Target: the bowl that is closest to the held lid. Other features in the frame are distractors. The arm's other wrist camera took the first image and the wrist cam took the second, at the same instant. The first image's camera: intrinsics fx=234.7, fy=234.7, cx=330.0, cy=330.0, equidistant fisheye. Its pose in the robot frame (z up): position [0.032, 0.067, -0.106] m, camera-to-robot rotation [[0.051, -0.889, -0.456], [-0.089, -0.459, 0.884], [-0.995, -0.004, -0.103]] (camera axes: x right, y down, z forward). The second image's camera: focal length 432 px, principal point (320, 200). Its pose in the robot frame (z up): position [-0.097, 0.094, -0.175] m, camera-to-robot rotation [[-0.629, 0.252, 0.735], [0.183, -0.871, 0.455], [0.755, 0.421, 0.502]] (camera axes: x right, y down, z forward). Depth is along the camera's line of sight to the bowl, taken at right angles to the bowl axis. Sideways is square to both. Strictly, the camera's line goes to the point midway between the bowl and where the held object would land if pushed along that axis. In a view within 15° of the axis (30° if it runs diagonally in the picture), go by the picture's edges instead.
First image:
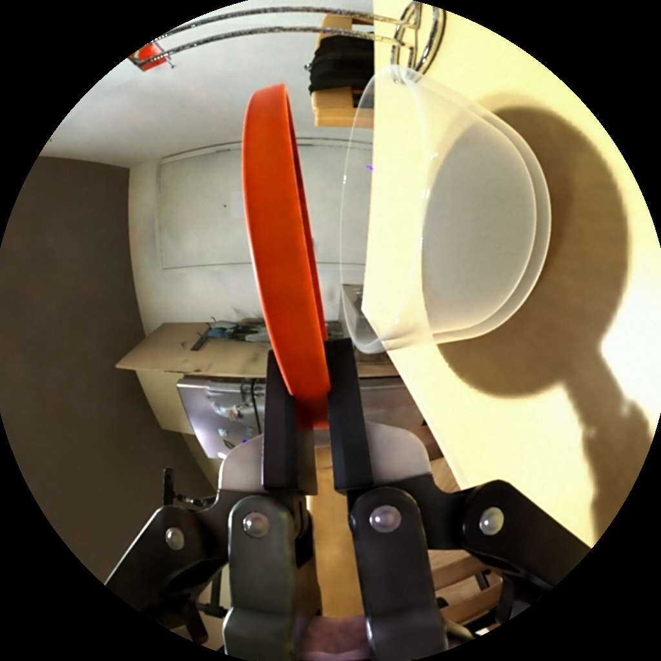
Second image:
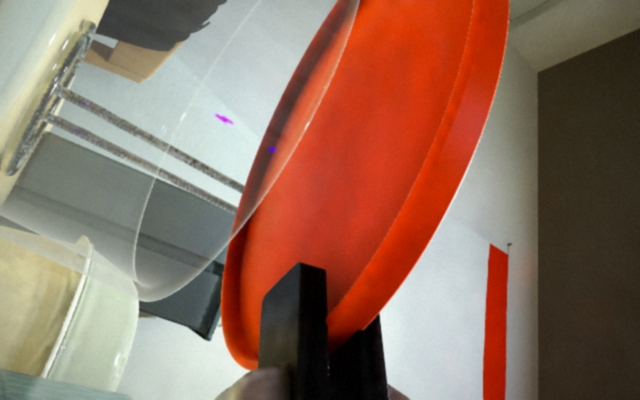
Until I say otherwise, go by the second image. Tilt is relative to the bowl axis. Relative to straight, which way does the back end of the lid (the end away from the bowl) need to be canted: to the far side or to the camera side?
Far side
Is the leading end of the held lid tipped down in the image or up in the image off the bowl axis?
Down
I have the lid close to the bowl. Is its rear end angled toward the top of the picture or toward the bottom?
Top
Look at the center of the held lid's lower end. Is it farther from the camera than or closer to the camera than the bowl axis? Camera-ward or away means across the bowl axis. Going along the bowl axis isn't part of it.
Closer
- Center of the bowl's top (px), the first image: (359, 206)
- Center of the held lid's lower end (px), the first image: (313, 255)
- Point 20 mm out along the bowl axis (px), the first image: (321, 203)
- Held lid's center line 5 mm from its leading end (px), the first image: (303, 256)
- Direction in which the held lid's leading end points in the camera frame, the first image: [0.99, -0.16, 0.01]
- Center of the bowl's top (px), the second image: (226, 111)
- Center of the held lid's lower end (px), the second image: (309, 137)
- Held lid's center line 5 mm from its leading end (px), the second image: (320, 143)
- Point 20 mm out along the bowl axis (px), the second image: (268, 136)
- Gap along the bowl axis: 23.4 mm
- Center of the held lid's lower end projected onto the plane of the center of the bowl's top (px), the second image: (255, 103)
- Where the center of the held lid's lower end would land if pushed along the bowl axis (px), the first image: (360, 257)
